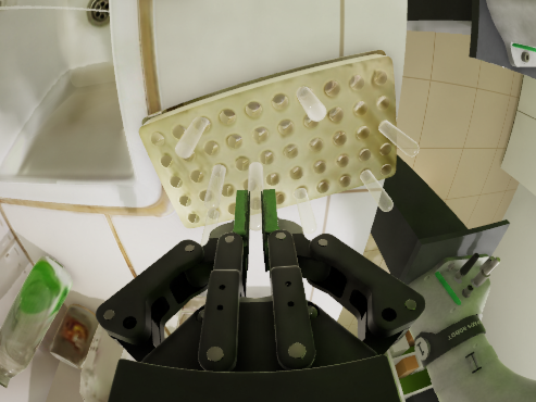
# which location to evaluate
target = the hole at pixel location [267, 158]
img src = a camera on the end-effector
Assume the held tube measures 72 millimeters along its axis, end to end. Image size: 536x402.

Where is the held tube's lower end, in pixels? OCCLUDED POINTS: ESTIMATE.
(255, 168)
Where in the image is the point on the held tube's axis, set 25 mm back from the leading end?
(255, 184)
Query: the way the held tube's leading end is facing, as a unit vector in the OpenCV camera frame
[-0.02, -0.43, 0.90]
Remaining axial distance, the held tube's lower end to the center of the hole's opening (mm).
11.4 mm
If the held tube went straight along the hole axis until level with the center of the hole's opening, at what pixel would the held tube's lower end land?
(255, 161)
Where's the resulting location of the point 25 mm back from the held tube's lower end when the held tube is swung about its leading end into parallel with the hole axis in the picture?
(256, 184)
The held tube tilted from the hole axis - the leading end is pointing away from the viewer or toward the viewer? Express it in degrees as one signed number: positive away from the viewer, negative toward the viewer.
1.1
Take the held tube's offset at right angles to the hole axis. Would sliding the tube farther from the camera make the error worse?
Yes
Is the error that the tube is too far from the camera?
Yes
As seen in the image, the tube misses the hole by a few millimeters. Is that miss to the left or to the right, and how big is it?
To the left, 9.4 mm
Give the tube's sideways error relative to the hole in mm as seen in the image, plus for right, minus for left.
-9.4 mm
